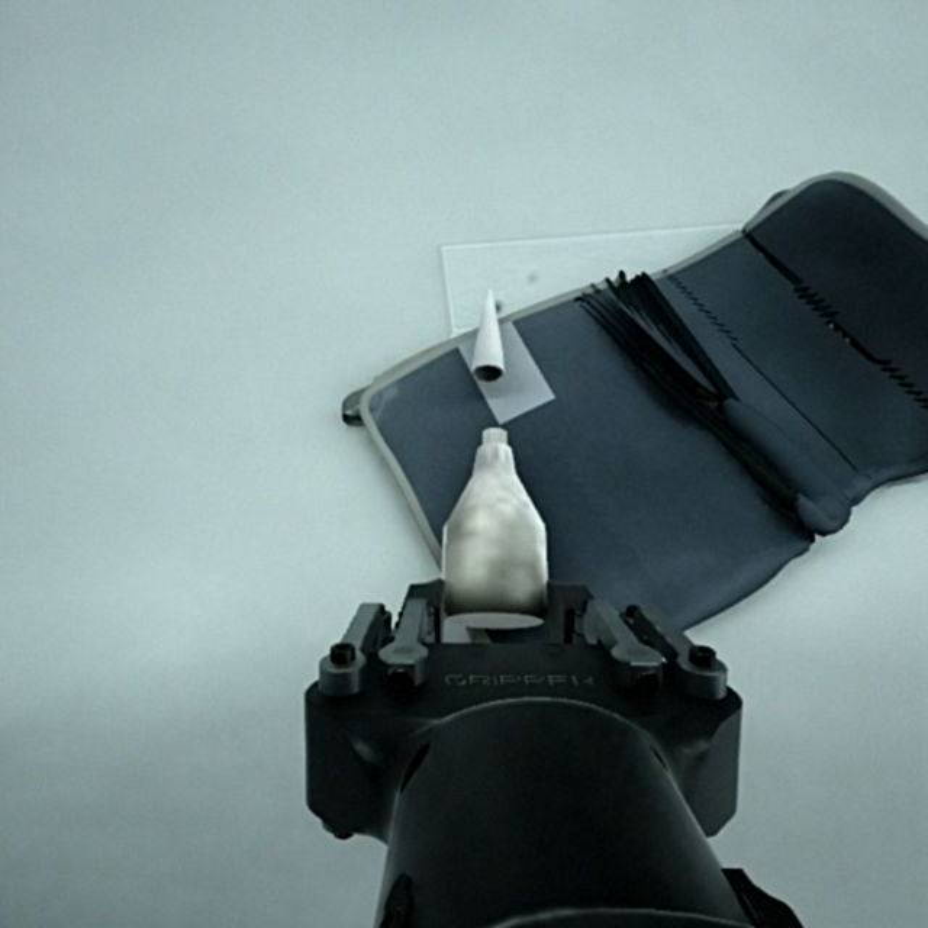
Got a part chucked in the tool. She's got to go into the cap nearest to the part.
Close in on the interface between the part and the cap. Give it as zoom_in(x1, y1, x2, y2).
zoom_in(370, 340, 580, 550)
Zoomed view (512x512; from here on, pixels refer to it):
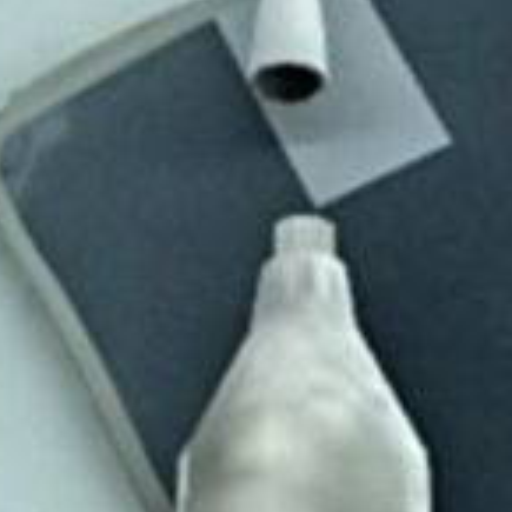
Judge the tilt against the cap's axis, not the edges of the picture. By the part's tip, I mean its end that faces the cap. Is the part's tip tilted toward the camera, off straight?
No.
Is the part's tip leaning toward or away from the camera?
It's leaning away from the camera.
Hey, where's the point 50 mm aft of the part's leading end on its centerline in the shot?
(303,480)
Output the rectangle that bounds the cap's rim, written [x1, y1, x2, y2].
[255, 64, 321, 101]
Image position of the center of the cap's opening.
(288,83)
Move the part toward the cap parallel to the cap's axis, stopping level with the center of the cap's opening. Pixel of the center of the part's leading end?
(305,82)
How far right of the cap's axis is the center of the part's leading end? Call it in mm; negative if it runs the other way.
3.5
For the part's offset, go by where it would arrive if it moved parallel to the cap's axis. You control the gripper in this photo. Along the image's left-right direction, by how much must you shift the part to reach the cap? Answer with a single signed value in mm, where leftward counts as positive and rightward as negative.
+3.5 mm
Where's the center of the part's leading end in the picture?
(304,229)
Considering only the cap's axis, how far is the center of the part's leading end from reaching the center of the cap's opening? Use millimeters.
33.1 mm
